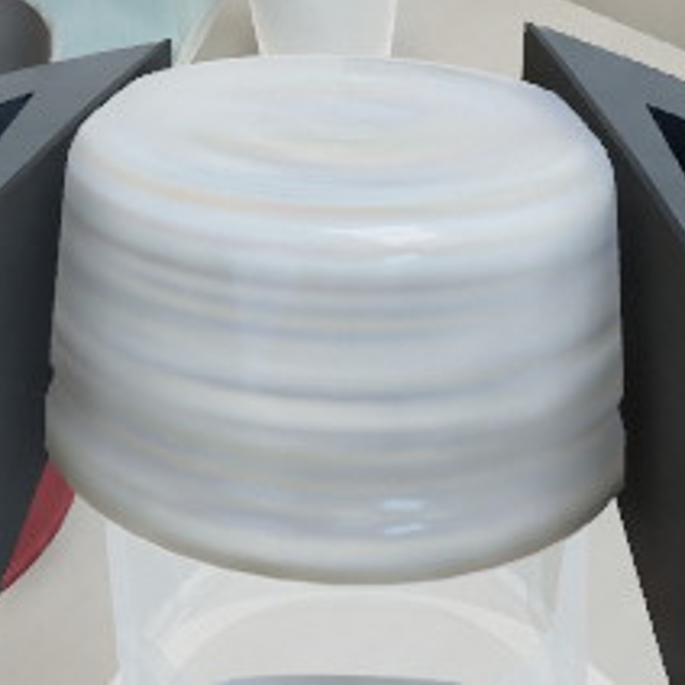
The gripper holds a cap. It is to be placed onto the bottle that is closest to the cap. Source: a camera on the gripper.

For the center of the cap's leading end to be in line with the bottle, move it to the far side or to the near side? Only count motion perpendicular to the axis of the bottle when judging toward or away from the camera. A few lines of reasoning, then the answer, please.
Lower end at (335, 413), bottle at (342, 527)
Gap along the axis ≈ 11.8 mm
Pushed straight on, it lands at (342, 550)
Its miss has a component of 22.3 px to the near side
Scale that way ≈ 11.57 px/mm
Offset = 22.3 / 11.57 = 1.9 mm
So: Far side

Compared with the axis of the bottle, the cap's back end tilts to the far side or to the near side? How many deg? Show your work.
If it were straight, the cap would be seen about 48° from end-on
It's seen about 64° from end-on
Its back end leans 64 - 48 = 16° to the far side, so its lower end points to the near side
So: Far side, 16°

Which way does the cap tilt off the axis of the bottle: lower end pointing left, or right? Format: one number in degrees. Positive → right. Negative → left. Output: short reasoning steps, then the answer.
Lower end at (335, 413)
20 mm back along its center line: (340, 126)
If it were straight, that would be at (323, 164)
The difference has a component of 19.7 px right
At about 14.56 px/mm, that's 19.7 / 14.56 = 1.4 mm
Its back end leans asin(1.4 / 20) = 4° that way, so its lower end points left
So: -4
